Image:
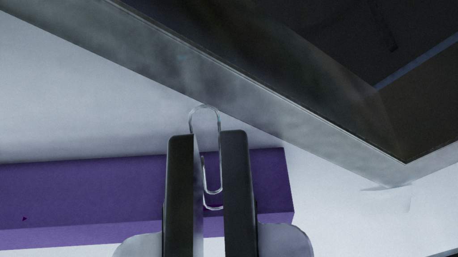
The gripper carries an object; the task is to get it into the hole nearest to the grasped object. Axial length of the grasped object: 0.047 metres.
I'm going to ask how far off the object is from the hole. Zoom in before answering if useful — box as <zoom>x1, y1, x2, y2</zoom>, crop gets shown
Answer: <zoom>170, 140, 270, 240</zoom>
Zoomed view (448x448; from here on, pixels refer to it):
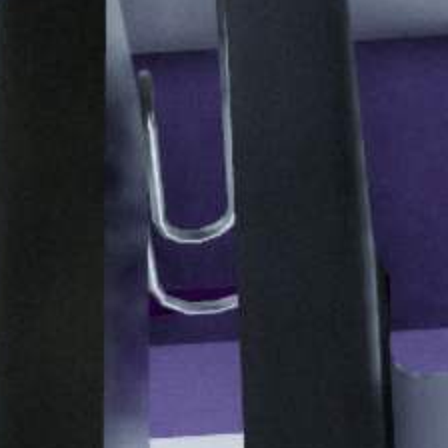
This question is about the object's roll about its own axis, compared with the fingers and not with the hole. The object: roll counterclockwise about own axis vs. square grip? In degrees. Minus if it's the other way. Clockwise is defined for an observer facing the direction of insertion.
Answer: 8
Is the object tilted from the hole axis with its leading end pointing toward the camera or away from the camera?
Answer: Toward
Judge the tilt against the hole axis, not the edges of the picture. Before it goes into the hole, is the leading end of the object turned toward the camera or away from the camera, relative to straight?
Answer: toward
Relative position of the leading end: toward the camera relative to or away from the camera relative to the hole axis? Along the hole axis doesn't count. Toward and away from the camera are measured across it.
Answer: Toward
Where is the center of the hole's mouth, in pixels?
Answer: (186, 301)
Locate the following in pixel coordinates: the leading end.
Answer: (215, 311)
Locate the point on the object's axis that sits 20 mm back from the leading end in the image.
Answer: (197, 142)
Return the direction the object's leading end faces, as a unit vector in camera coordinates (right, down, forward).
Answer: [0.04, 0.73, 0.68]
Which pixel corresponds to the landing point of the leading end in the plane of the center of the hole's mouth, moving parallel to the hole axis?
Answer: (216, 316)
